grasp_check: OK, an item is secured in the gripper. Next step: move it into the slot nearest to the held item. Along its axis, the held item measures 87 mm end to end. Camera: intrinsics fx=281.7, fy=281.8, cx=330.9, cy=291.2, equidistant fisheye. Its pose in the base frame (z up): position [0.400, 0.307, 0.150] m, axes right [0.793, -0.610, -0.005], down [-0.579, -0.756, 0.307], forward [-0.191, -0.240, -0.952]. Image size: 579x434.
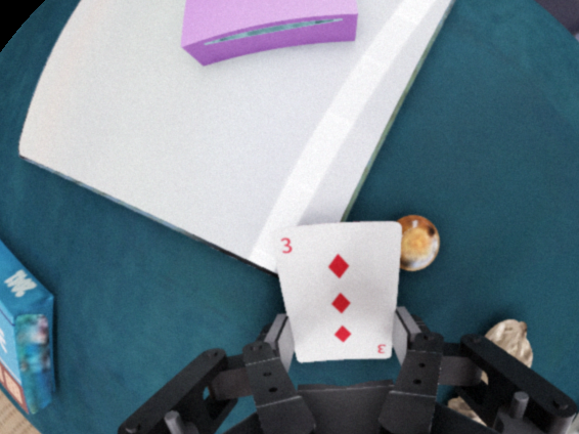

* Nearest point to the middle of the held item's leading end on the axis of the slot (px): [284, 227]
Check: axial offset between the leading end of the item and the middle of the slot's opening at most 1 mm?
No
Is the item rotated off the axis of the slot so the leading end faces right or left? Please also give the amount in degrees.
Left, 1 degree
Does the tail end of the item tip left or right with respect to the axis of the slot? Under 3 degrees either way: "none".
none
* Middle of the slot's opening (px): [271, 29]
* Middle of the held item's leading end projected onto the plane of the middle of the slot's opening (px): [318, 20]
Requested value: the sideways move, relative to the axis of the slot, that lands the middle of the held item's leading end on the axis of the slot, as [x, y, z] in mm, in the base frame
[-18.8, 12.3, -2.6]
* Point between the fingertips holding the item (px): [342, 328]
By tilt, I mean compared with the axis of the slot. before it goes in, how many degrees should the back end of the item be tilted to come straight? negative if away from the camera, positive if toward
+18°
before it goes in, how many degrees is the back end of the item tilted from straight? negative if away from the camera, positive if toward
-18°
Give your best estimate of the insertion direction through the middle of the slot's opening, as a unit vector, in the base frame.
[0.55, 0.84, 0.00]
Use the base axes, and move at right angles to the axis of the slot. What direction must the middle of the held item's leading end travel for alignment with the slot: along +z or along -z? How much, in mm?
-z, 2.6 mm
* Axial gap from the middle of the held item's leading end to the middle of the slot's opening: 100.4 mm
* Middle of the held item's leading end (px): [335, 223]
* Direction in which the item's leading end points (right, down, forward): [-0.07, -0.81, -0.59]
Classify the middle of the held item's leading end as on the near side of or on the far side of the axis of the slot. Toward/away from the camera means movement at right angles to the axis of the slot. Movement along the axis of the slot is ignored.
Near side
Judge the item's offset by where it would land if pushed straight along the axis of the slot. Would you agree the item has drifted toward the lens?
Yes
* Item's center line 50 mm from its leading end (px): [341, 313]
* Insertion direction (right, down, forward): [-0.08, -0.95, -0.31]
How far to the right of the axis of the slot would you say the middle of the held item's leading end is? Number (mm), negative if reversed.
22.2
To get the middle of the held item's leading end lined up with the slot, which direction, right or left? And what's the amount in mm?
Left, 22.2 mm
